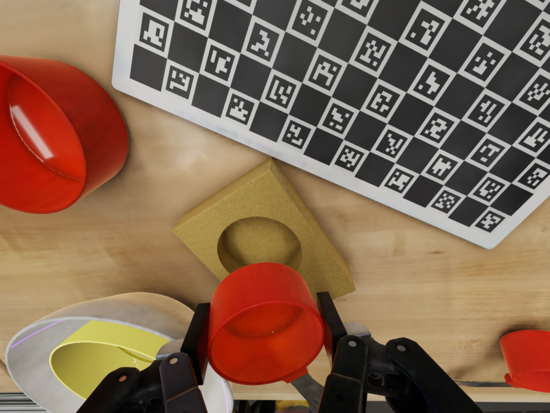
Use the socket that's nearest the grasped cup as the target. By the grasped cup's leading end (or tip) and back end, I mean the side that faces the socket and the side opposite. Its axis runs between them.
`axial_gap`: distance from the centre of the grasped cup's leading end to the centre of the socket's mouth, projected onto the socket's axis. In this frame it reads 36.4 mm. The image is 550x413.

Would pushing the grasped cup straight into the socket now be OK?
Not yet. Tilt the grasped cup's back end 14 degrees left and 5 degrees to the far side, pivoting on its leading end. Move the grasped cup 5.8 mm left and 7.0 mm to the near side. Then guide it straight in.
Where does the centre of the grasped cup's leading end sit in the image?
[260, 299]
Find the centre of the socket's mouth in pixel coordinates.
[259, 253]
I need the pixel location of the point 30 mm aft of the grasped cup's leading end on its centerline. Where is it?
[268, 341]
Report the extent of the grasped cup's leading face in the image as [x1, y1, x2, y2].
[212, 260, 306, 333]
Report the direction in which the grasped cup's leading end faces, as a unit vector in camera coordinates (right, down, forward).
[-0.19, -0.42, 0.89]
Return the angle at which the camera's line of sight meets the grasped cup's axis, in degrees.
45 degrees
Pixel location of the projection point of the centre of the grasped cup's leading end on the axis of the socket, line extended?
[252, 290]
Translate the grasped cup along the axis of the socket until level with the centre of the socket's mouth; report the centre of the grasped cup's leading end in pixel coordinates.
[265, 262]
